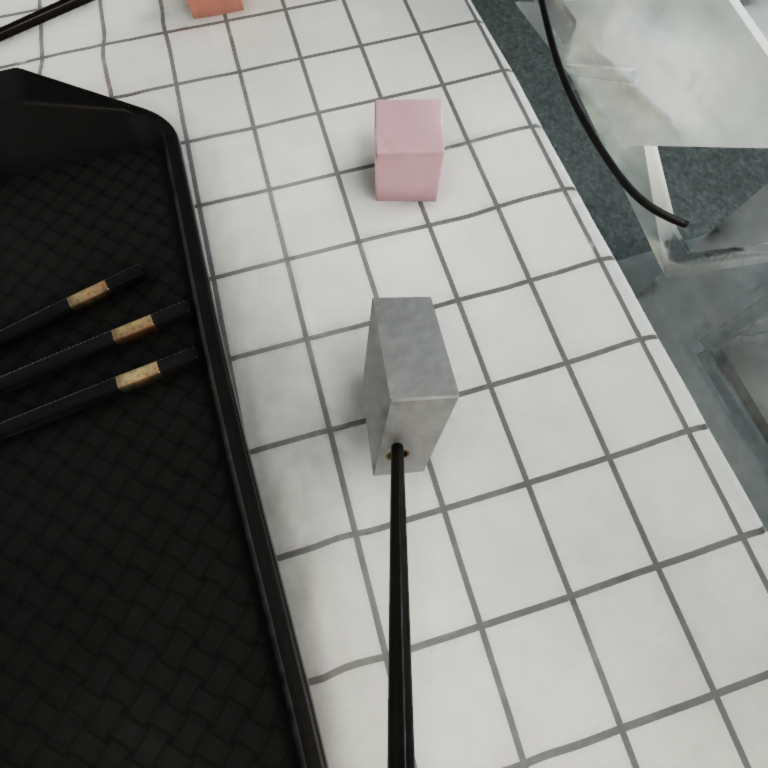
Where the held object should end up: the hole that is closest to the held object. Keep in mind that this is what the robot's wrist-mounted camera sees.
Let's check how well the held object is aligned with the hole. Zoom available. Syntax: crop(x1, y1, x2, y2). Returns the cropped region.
crop(320, 410, 460, 550)
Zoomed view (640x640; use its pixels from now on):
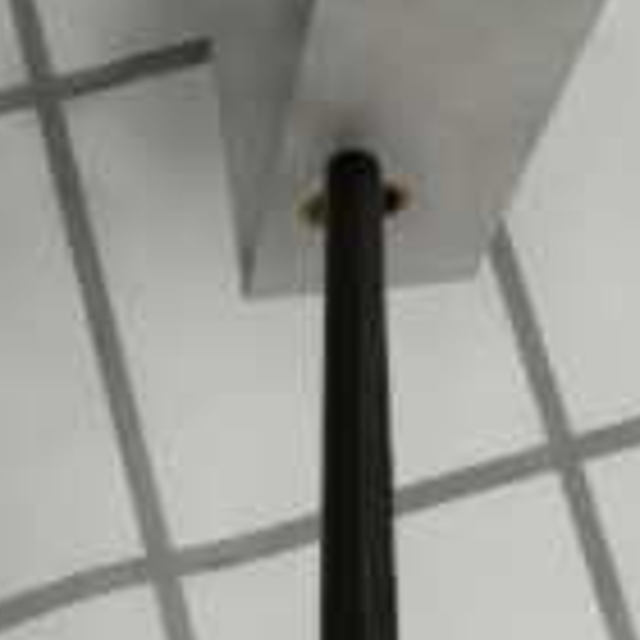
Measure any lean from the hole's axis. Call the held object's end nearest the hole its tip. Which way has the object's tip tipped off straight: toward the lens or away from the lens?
Away from the lens, by 5°.
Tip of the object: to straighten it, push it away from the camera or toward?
Toward
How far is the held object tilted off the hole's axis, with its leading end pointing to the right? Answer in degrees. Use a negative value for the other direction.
+8
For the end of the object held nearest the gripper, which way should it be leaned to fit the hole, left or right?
right
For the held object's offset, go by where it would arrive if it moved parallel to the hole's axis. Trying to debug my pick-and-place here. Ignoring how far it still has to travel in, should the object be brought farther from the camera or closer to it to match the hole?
Farther
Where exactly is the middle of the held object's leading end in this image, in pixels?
(353, 158)
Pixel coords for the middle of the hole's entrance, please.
(355, 206)
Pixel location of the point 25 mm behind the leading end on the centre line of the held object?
(357, 504)
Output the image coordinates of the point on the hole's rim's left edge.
(310, 214)
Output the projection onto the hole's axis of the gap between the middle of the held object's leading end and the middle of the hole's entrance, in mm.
0.4 mm
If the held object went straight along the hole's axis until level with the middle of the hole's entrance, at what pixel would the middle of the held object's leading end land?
(352, 153)
